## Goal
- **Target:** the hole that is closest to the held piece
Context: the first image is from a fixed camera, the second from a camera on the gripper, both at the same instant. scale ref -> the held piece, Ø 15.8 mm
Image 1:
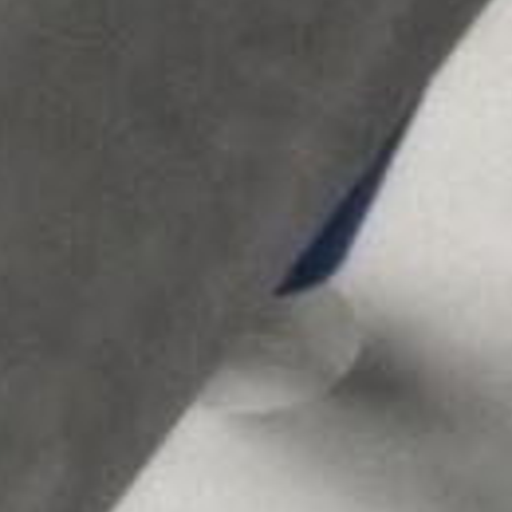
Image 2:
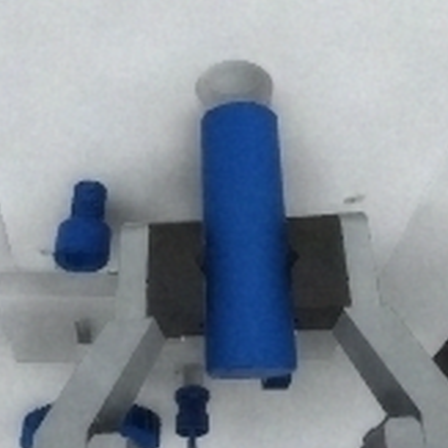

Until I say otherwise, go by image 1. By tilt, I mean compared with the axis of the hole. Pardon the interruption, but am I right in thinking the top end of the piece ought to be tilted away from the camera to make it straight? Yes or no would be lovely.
Yes

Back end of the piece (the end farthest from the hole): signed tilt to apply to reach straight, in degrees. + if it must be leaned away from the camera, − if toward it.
6°

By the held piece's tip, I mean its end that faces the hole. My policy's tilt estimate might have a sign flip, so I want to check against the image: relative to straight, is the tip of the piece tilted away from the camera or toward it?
The tip is tilted away from the camera.

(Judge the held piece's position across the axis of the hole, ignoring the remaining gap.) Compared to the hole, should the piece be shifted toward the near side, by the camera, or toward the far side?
Toward the near side, 0.8 mm.

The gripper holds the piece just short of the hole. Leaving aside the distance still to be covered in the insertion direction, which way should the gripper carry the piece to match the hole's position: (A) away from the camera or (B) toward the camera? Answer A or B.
B

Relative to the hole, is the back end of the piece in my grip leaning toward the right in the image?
Yes
